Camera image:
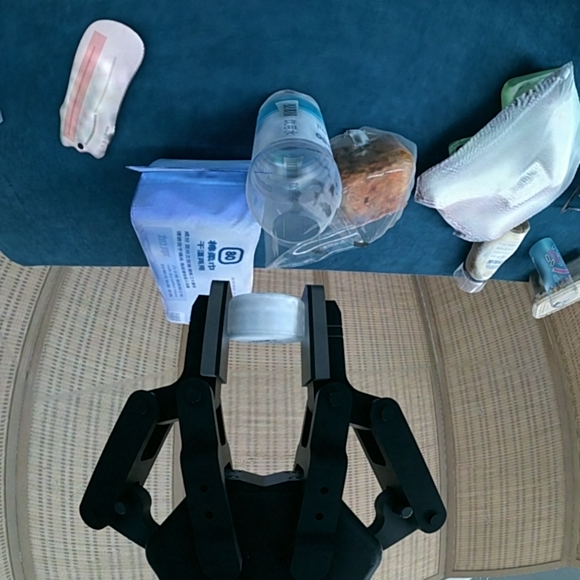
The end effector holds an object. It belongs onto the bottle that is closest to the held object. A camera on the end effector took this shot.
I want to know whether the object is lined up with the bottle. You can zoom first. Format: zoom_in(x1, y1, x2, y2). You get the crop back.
zoom_in(190, 160, 380, 350)
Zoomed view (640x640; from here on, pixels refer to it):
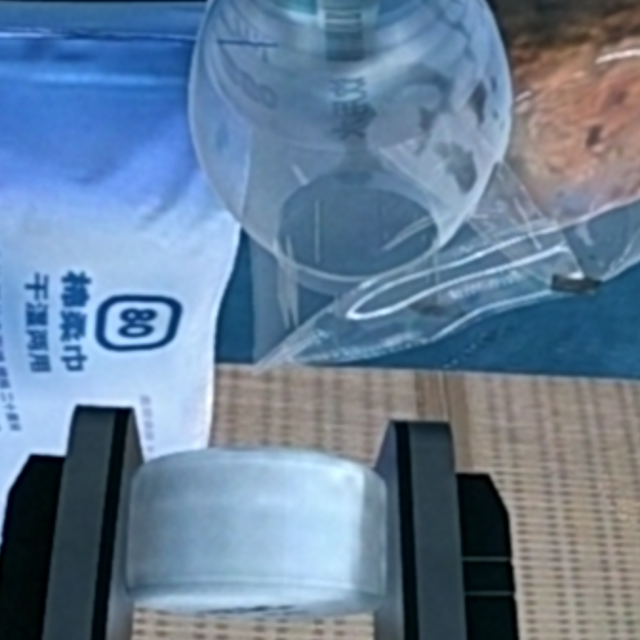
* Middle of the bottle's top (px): (360, 307)
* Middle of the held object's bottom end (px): (258, 476)
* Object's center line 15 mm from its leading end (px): (255, 600)
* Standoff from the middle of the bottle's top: 33.5 mm
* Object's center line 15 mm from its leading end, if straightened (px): (257, 592)
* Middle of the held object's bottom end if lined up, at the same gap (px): (371, 511)
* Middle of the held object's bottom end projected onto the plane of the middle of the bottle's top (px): (263, 264)

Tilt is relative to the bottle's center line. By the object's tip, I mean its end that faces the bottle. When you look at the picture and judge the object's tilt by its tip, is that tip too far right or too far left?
The tip is too far right.

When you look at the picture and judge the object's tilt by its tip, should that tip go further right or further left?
The tip should go further left.

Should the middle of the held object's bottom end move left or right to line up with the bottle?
Right

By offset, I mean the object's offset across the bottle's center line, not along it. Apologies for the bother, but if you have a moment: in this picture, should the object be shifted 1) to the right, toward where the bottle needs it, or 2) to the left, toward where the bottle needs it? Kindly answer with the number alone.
1

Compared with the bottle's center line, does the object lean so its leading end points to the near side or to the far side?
Near side

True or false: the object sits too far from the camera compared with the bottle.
False

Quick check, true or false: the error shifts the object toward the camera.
True
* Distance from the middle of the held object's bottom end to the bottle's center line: 17.3 mm
